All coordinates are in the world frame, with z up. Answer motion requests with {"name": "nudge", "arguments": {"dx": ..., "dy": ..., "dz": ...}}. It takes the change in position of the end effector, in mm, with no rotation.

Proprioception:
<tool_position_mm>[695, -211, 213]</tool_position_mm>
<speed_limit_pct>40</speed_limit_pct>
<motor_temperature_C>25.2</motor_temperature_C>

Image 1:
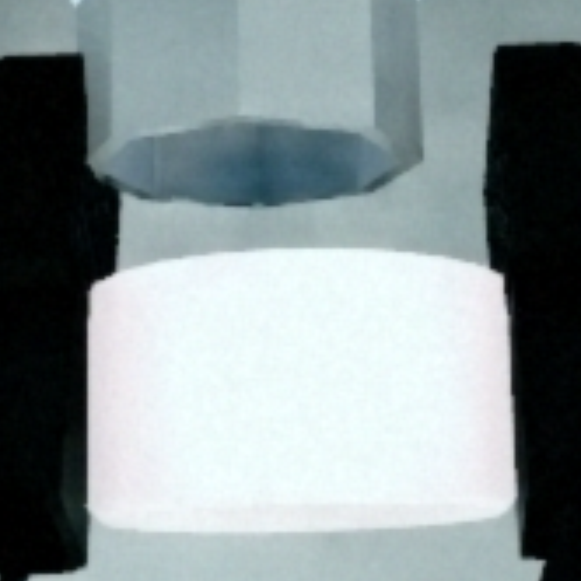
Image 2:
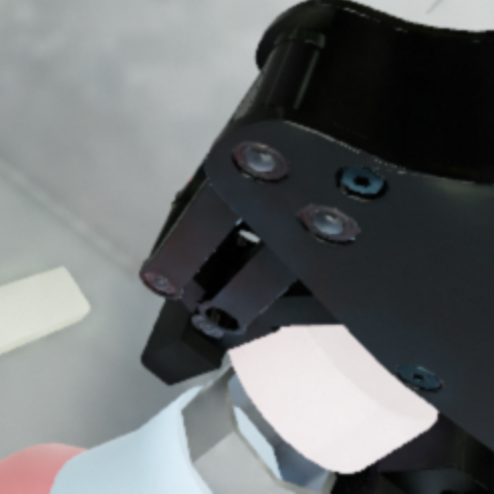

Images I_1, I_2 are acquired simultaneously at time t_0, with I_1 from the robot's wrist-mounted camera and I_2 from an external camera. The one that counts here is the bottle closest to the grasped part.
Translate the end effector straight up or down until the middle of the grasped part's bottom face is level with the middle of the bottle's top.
{"name": "nudge", "arguments": {"dx": 0, "dy": 0, "dz": -9}}
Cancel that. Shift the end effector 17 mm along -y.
{"name": "nudge", "arguments": {"dx": 0, "dy": -17, "dz": 0}}
